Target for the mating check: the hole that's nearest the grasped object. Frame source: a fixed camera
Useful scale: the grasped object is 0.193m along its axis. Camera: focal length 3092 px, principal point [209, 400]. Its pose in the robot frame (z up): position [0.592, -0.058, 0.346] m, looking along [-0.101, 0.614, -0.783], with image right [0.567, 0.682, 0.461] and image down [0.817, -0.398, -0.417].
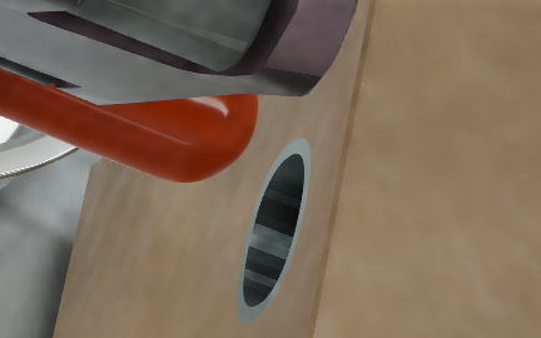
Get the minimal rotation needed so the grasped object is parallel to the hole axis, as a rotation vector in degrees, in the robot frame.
[0, 0, 0]

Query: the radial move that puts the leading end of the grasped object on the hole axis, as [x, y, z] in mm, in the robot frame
[2.8, -3.0, -10.5]

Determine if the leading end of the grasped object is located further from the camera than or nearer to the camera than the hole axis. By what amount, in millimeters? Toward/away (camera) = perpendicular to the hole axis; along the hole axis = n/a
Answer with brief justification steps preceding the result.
Leading end at [250, 129], hole at [273, 230]
Gap along the axis ≈ 9.1 mm
Pushed straight in, it lands at [321, 157]
Its miss has a component of 17.7 px nearer to the camera
Scale that way ≈ 3.07 px/mm
Offset = 17.7 / 3.07 = 5.8 mm
Answer: nearer, 5.8 mm

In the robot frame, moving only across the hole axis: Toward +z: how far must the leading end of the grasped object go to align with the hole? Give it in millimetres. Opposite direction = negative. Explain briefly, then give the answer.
Move toward the bottom of the picture ≈ 9.6 mm, along [0.54, -0.57, -0.61]
Move further from the camera ≈ 5.8 mm, along [-0.42, 0.44, -0.79]
z: 9.6 × -0.61 + 5.8 × -0.79 = -10.4 mm
Answer: -10.4

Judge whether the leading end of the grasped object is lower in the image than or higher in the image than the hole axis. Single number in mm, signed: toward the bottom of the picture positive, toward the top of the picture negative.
-9.6

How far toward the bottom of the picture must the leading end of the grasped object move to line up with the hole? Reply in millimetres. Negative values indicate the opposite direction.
9.6

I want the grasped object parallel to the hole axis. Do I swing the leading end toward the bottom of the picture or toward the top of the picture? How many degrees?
0 degrees
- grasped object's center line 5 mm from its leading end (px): [211, 114]
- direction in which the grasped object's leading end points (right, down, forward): [0.89, 0.31, 0.34]
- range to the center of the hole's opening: 35.8 cm
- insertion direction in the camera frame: [0.88, 0.32, 0.35]
